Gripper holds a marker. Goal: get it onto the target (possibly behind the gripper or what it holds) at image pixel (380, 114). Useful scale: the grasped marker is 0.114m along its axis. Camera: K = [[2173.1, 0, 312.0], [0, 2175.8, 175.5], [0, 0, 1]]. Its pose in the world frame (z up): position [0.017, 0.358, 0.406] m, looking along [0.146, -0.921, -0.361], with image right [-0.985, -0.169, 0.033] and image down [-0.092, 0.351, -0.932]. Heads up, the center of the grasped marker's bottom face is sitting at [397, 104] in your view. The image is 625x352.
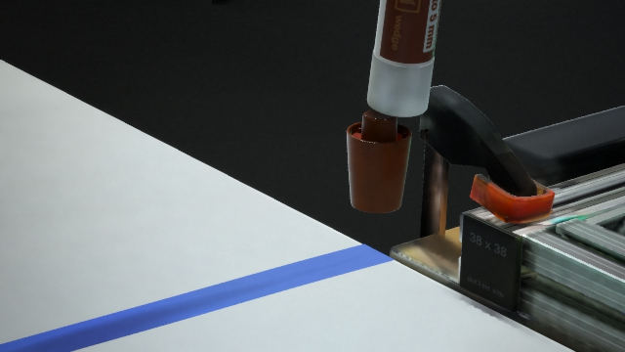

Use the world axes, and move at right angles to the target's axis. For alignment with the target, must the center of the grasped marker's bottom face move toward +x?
Yes

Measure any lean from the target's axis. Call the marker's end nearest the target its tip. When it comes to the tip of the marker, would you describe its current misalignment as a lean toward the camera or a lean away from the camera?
Away

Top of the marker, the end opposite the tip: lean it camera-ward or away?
Away

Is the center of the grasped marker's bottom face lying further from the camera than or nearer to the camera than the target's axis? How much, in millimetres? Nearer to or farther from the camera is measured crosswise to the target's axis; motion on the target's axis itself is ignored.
6.1 mm further

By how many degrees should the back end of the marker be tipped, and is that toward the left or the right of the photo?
4°, toward the left.

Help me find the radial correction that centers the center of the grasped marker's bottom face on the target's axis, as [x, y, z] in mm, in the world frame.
[4.0, 6.6, 0.0]

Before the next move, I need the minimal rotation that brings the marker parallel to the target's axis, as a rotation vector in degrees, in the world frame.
[5, 5, 0]
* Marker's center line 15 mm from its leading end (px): [403, 57]
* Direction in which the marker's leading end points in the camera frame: [-0.10, 0.89, 0.45]
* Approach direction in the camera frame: [-0.03, 0.93, 0.36]
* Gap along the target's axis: 1.1 mm
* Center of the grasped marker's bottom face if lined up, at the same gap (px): [380, 110]
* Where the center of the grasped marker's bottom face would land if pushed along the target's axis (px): [396, 107]
